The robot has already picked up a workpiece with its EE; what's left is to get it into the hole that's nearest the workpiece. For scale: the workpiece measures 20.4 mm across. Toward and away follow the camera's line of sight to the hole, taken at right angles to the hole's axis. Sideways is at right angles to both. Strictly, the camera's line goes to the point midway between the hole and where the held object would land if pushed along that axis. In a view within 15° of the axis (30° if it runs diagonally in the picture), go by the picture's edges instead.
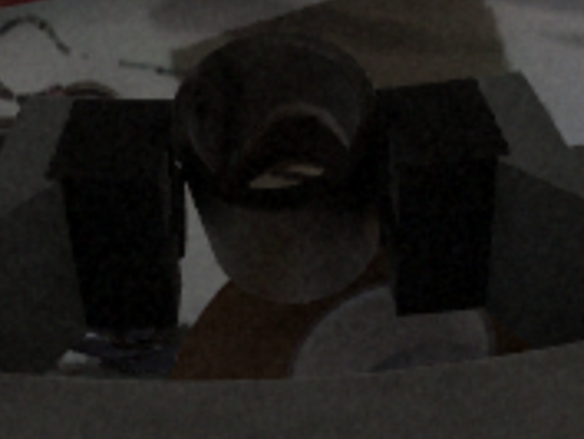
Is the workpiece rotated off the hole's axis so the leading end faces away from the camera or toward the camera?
away

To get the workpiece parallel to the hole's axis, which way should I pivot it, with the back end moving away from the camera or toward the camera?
away

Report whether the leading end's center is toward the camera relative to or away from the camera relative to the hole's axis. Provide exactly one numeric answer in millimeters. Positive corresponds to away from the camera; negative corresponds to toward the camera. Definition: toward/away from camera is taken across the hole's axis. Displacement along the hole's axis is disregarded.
+13.7

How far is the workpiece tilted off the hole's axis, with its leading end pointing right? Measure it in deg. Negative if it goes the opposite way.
-9

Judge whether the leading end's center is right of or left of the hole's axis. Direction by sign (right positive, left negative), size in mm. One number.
-0.2
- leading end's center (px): (295, 227)
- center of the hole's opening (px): (388, 362)
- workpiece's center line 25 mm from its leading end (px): (274, 120)
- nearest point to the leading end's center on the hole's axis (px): (344, 299)
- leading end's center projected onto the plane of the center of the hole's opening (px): (339, 293)
